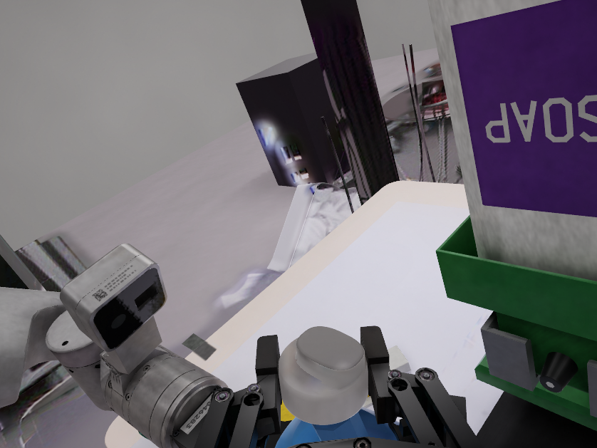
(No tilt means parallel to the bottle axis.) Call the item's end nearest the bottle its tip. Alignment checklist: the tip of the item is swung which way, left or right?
left
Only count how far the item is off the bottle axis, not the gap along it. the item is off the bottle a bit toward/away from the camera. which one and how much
away, 6.1 mm
